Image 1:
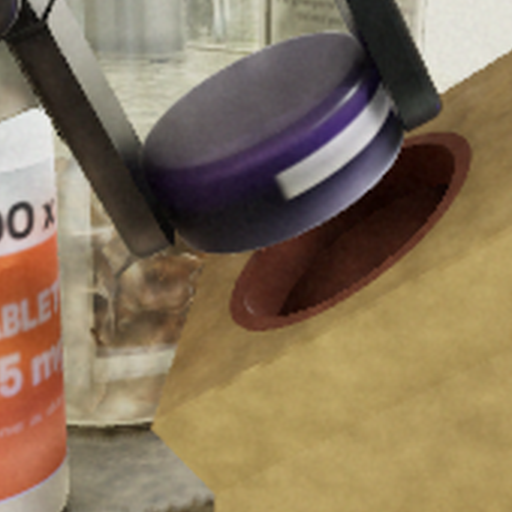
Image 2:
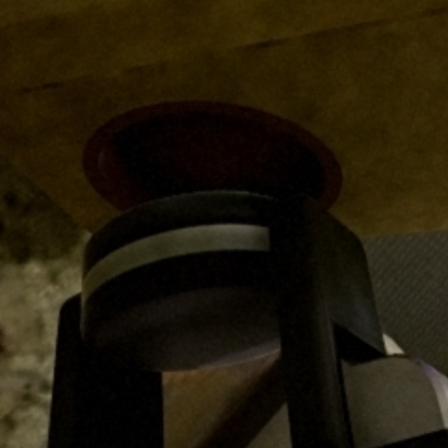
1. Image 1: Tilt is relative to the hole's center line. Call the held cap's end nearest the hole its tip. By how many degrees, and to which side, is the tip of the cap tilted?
9° to the left

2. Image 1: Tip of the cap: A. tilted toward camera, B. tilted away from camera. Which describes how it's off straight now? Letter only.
B

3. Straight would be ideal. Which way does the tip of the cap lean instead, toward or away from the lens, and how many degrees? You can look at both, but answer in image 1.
Away from the lens, 7°

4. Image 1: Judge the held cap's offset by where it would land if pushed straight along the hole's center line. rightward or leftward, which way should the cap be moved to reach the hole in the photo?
rightward

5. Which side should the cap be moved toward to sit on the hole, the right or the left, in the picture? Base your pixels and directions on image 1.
right

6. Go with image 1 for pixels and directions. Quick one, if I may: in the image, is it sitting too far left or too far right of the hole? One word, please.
left

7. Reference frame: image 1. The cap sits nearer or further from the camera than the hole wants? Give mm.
Nearer, 1 mm.

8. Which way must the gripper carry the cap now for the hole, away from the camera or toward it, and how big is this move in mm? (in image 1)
Away from the camera, 1 mm.
